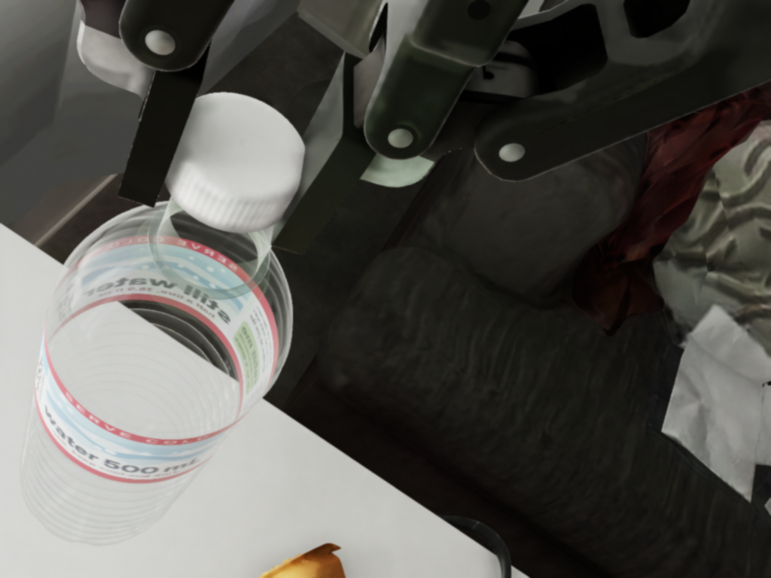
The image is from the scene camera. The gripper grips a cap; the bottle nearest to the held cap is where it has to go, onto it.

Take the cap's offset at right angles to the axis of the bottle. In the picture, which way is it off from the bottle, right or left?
left
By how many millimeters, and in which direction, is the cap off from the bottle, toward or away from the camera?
1.1 mm away from the camera
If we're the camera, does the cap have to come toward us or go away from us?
toward us
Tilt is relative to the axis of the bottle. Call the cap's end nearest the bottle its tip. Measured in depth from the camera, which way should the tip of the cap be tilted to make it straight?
Toward the camera
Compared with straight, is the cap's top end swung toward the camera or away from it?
The top end is swung toward the camera.
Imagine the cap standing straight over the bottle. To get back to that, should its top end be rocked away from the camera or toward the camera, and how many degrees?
Away from the camera, 2 degrees.
